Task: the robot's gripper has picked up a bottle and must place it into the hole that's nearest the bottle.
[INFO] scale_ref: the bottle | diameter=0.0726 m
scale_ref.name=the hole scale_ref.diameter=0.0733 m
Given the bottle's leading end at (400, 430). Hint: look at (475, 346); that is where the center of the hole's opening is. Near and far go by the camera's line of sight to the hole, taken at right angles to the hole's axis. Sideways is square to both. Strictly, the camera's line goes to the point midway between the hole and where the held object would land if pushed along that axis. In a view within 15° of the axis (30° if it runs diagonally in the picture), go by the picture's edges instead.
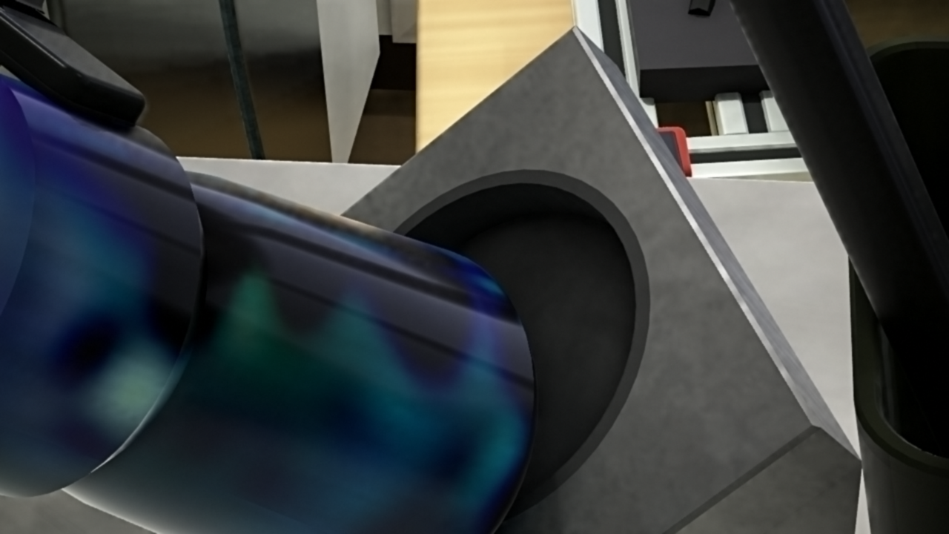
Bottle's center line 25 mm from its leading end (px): (316, 399)
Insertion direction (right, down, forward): [0.55, 0.41, 0.73]
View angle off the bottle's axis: 42°
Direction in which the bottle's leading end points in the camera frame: [0.60, 0.29, 0.75]
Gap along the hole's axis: 7 mm
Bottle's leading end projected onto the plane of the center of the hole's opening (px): (419, 442)
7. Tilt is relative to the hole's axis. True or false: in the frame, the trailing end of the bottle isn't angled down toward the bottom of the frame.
False
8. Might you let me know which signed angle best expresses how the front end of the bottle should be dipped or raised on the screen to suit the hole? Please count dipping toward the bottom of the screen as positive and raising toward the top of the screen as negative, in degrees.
+8°
